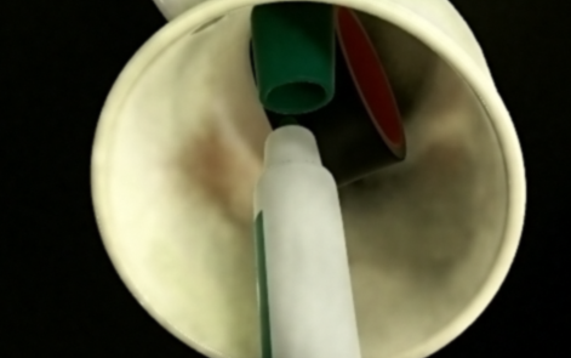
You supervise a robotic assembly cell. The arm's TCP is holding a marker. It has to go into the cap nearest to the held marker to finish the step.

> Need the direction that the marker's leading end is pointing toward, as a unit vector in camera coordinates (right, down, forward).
[0.04, -0.76, 0.64]
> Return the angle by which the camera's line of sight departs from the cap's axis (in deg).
61°
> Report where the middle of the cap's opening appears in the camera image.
(296, 97)
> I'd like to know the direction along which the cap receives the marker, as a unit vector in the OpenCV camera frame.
[0.04, -0.94, 0.35]
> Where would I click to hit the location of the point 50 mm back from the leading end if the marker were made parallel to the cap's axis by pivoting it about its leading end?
(292, 334)
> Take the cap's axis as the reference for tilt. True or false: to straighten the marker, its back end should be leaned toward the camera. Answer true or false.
false
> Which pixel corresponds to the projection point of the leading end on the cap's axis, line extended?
(296, 112)
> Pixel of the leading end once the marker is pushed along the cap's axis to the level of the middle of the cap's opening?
(287, 106)
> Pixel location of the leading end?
(288, 121)
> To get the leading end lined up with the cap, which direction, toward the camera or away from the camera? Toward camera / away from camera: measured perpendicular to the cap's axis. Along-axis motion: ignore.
toward
